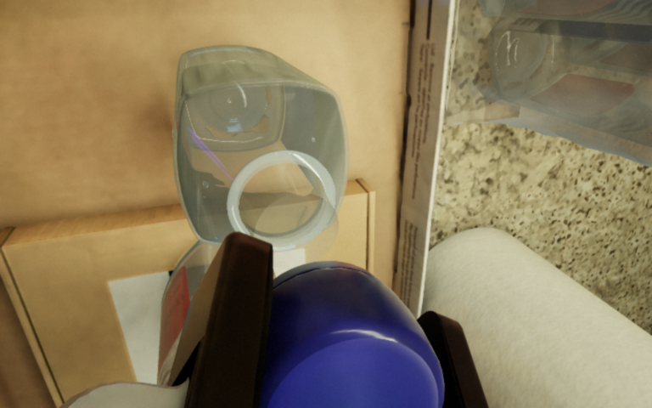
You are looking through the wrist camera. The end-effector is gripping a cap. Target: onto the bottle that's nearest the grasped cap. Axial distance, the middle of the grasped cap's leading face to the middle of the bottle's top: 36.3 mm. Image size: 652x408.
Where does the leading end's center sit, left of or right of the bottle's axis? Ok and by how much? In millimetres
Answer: Left, 4.6 mm

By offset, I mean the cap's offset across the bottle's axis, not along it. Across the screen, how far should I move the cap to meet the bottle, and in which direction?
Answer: 4.6 mm to the right

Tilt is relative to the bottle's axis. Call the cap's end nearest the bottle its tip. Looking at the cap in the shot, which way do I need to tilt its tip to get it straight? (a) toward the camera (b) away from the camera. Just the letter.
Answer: a

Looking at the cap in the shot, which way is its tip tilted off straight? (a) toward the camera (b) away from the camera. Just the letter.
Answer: b
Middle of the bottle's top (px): (297, 233)
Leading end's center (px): (320, 333)
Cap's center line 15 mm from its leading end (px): (341, 386)
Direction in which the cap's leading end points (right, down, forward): [-0.23, -0.25, 0.94]
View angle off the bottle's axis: 32.4°
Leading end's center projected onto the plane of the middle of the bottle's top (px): (280, 238)
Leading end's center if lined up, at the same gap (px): (343, 324)
